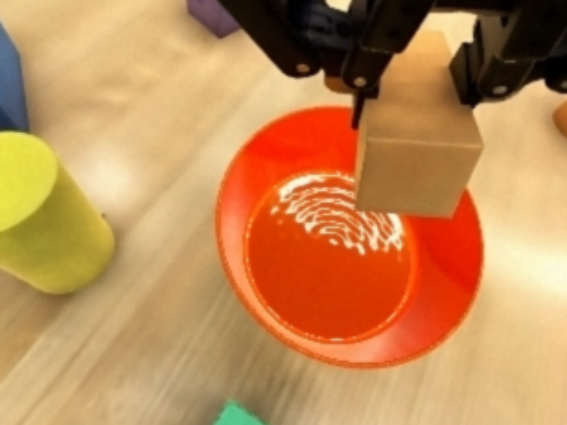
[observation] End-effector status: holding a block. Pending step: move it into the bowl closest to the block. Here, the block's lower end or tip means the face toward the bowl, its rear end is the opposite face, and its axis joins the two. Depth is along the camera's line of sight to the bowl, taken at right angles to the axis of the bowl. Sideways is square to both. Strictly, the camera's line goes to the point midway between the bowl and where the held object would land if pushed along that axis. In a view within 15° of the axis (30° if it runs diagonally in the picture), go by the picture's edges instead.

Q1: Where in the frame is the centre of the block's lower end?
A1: (394, 147)
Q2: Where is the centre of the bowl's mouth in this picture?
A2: (355, 212)
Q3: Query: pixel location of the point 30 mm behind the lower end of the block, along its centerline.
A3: (407, 94)
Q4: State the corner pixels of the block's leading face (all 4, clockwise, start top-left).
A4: (352, 95), (424, 99), (451, 219), (354, 212)
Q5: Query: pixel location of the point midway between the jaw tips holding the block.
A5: (399, 113)
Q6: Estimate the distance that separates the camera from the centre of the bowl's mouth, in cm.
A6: 17.3 cm
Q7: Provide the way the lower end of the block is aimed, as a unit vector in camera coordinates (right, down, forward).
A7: [-0.03, 0.71, 0.70]
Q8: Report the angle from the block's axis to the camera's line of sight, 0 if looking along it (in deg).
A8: 47°
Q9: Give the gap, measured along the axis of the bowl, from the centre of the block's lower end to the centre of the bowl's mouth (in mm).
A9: 14 mm
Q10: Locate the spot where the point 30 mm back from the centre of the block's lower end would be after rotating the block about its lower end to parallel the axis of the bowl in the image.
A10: (420, 106)
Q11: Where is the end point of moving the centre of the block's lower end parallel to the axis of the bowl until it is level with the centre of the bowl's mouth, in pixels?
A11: (384, 162)
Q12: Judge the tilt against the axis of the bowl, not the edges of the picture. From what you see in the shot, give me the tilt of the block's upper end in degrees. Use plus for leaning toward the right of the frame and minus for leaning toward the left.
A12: -13°
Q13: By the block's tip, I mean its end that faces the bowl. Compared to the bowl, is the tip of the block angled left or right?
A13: Right.
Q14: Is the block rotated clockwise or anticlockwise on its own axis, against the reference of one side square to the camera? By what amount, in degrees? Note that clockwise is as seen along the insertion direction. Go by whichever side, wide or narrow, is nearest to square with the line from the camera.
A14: anticlockwise, 14°
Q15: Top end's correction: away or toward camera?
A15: toward
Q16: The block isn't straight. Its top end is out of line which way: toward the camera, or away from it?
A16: away
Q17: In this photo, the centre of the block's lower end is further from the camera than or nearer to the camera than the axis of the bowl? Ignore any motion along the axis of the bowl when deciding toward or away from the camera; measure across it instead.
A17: further
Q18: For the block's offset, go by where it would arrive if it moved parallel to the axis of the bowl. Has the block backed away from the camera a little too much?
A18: Yes
